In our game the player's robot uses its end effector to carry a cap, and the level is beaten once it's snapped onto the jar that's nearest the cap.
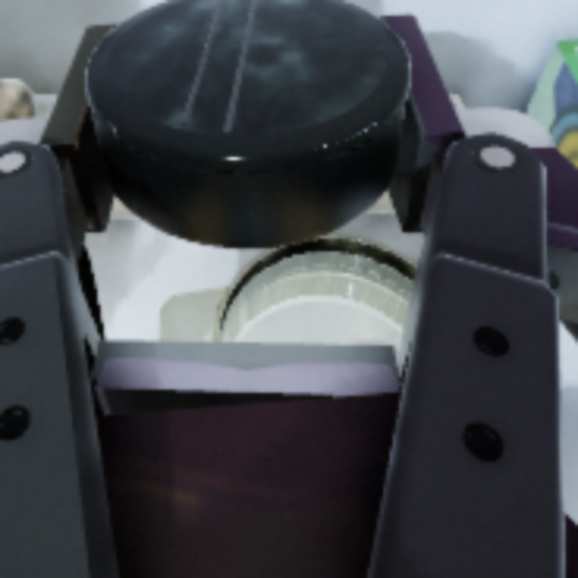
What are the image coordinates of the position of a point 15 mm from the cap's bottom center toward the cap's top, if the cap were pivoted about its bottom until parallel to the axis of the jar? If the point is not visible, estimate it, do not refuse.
(245, 78)

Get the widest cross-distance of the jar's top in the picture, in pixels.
292 px

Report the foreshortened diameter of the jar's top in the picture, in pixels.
250 px

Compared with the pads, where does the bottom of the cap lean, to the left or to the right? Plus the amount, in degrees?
0 degrees

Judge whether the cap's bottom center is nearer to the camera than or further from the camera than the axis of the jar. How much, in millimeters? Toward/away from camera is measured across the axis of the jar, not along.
Further, 26 mm

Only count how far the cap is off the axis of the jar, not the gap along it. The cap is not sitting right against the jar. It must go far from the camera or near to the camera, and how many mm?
Near to the camera, by 26 mm.

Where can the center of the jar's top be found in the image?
(343, 344)

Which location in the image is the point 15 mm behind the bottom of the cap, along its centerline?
(244, 72)

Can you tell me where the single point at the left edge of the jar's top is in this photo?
(210, 326)

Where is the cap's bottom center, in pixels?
(247, 139)

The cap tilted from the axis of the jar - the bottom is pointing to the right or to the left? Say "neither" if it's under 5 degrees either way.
neither

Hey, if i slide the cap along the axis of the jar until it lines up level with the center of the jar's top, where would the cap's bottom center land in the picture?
(248, 218)

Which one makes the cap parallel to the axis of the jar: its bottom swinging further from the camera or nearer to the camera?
Further

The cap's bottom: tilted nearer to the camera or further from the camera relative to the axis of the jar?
Nearer
